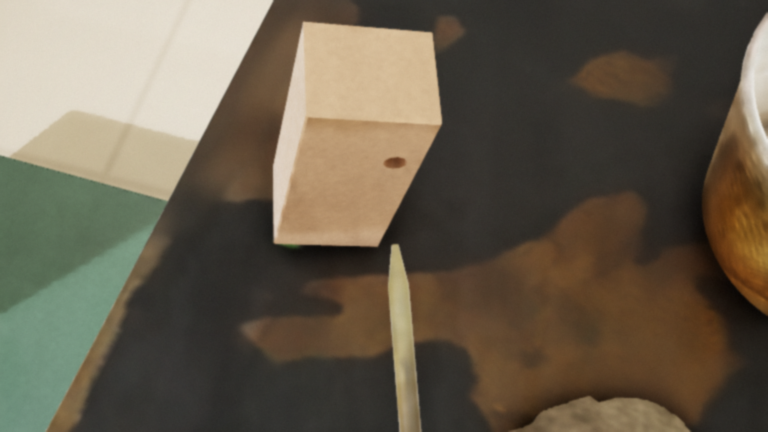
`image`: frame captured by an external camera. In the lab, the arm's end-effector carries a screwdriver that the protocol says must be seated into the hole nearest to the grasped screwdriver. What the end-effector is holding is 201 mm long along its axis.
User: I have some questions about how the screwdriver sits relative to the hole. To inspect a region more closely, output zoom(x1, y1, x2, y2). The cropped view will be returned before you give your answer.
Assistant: zoom(270, 110, 550, 390)
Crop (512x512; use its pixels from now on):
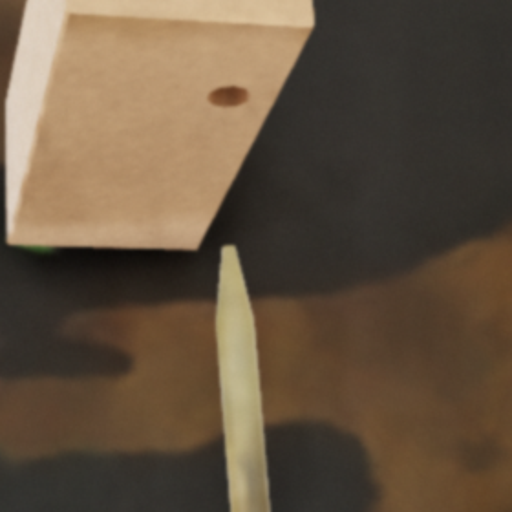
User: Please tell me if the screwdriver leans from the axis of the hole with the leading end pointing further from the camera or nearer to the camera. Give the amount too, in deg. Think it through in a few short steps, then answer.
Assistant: If it were straight, the screwdriver would be seen about 67° from end-on
It's seen about 80° from end-on
Its rear end leans 80 - 67 = 13° further from the camera, so its leading end points nearer to the camera
Final answer: nearer, 13°
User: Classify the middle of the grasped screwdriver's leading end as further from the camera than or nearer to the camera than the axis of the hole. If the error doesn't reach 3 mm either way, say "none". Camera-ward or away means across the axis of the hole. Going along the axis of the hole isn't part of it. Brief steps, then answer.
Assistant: Leading end at [228, 246], hole at [229, 96]
Gap along the axis ≈ 30.2 mm
Pushed straight in, it lands at [215, 81]
Its miss has a component of 16.8 px nearer to the camera
Scale that way ≈ 2.86 px/mm
Offset = 16.8 / 2.86 = 5.9 mm
Final answer: nearer
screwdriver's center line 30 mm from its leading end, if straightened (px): [242, 429]
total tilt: 13°
